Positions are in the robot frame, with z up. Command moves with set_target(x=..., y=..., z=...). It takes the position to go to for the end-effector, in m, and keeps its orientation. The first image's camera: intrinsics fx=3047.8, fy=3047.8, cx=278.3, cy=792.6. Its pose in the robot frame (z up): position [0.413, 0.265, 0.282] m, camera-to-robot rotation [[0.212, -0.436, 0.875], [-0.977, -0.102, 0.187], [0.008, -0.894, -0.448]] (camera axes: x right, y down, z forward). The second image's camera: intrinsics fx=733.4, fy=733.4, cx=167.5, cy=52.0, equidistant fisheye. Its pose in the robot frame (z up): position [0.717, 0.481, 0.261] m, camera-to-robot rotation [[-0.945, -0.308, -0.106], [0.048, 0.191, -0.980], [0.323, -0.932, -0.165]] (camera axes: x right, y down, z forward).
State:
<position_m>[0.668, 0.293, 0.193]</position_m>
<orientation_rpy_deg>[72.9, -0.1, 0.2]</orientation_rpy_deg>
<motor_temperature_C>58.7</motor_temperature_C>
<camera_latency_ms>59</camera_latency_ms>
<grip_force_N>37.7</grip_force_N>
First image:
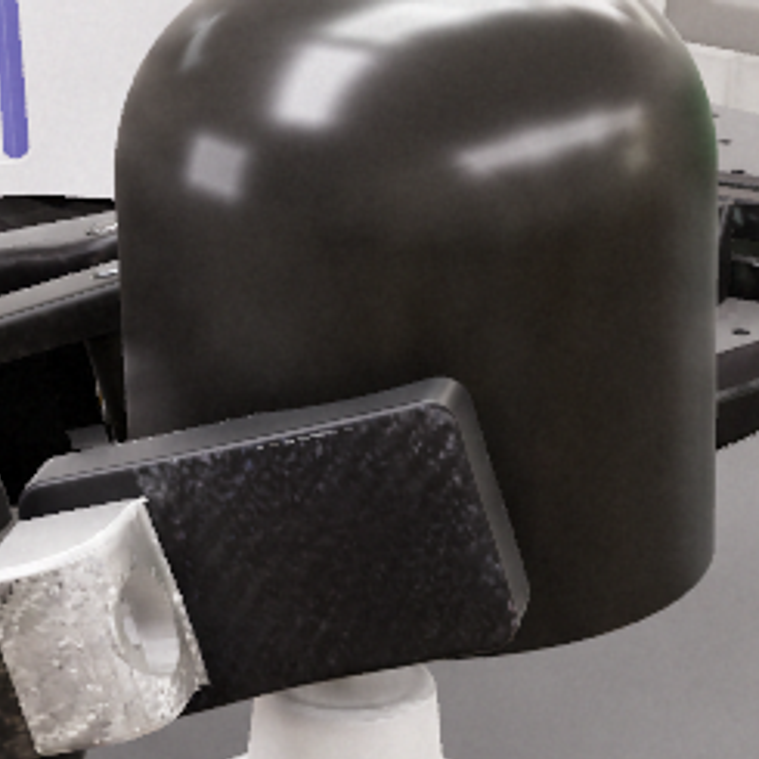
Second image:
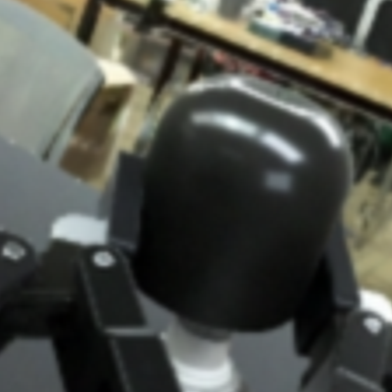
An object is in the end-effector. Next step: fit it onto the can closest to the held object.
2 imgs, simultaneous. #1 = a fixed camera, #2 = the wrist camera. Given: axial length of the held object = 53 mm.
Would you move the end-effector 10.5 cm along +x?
set_target(x=0.773, y=0.293, z=0.193)
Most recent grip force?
37.7 N
